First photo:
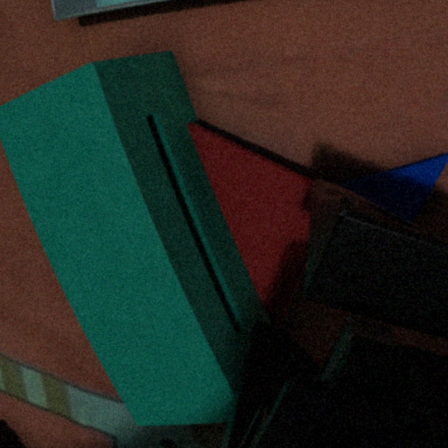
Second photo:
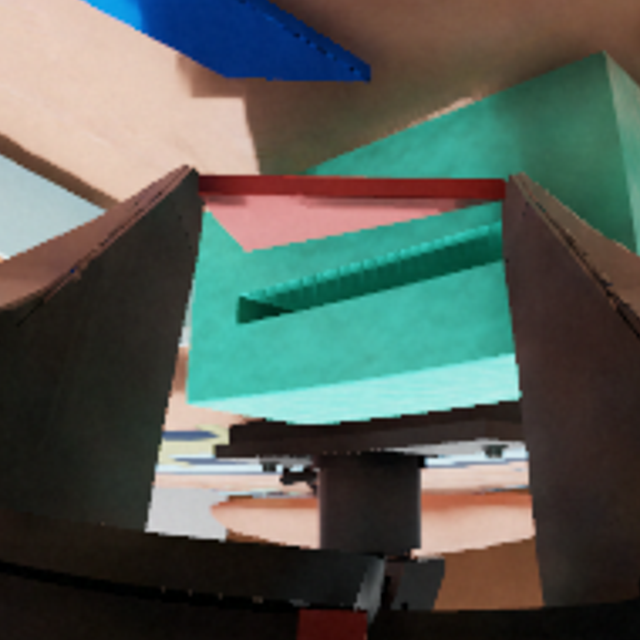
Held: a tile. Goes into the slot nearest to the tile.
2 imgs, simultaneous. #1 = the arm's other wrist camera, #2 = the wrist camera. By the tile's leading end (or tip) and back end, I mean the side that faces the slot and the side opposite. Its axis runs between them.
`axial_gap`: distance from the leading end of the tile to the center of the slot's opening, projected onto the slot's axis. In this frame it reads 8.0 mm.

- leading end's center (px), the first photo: (231, 229)
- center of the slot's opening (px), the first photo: (197, 231)
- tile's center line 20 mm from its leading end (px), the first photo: (277, 213)
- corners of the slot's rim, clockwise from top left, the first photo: (145, 116), (157, 112), (246, 329), (239, 341)
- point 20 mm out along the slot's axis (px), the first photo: (246, 219)
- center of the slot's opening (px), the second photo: (361, 279)
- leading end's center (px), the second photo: (355, 222)
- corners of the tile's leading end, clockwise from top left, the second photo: (248, 236), (505, 179), (505, 200), (247, 251)
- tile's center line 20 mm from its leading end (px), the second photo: (286, 205)
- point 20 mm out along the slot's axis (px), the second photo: (300, 257)
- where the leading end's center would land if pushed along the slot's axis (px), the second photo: (378, 231)
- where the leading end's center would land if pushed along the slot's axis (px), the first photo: (213, 233)
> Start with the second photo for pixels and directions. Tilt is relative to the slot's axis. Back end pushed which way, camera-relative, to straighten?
Toward the camera.
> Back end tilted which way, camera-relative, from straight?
Away from the camera.
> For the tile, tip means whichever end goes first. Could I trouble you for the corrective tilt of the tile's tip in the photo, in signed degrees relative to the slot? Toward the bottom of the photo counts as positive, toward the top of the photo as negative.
+7°
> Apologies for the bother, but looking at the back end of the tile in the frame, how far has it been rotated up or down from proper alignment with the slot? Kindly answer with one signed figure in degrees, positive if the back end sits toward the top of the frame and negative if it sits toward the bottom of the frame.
-7°
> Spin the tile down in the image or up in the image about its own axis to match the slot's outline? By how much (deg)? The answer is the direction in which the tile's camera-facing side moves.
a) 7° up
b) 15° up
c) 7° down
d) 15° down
a
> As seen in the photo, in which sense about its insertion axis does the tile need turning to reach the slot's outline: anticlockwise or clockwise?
anticlockwise
